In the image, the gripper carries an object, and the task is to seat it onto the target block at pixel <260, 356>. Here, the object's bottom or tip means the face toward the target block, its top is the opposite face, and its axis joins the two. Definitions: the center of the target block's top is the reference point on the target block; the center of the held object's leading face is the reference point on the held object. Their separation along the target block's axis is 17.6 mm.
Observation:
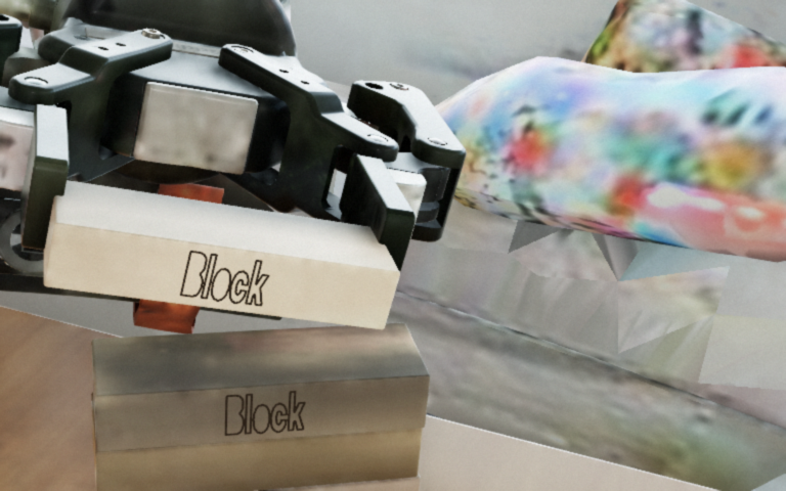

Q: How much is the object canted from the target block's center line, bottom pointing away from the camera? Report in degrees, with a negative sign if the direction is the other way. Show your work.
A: If it were straight, the object would be seen about 61° from end-on
It's seen about 65° from end-on
Its top leans 65 - 61 = 4° away from the camera, so its bottom points towards the camera
Answer: -4
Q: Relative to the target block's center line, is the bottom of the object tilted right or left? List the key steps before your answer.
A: Bottom at [214, 284]
10 mm back along its center line: [224, 244]
If it were straight, that would be at [215, 244]
The difference has a component of 8.6 px right
At about 4.58 px/mm, that's 8.6 / 4.58 = 1.9 mm
Its top leans asin(1.9 / 10) = 11° that way, so its bottom points left
Answer: Left
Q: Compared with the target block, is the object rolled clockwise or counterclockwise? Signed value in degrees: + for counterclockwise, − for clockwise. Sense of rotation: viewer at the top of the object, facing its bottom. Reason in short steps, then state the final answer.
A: Across its bottom, its midline runs from [43, 261] to [372, 305]
Matched to the target block, that would run from [43, 262] to [372, 305]
So it's rolled about 0°
Answer: 0
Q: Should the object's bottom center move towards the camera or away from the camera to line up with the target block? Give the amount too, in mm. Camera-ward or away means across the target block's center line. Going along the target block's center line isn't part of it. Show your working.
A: Bottom at [214, 284], target block at [260, 356]
Gap along the axis ≈ 17.6 mm
Pushed straight on, it lands at [213, 351]
Its miss has a component of 3.8 px away from the camera
Scale that way ≈ 2.32 px/mm
Offset = 3.8 / 2.32 = 1.6 mm
Answer: 1.6 mm towards
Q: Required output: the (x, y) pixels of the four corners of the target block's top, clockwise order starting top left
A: [90, 337], [406, 320], [432, 376], [93, 397]
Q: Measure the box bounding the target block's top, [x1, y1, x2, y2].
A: [90, 320, 432, 397]
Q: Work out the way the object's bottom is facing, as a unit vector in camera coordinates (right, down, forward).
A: [-0.26, 0.89, 0.37]
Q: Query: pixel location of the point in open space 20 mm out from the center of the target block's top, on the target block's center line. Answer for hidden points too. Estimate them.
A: [263, 280]
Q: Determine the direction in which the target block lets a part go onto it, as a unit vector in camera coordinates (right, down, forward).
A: [-0.08, 0.89, 0.45]
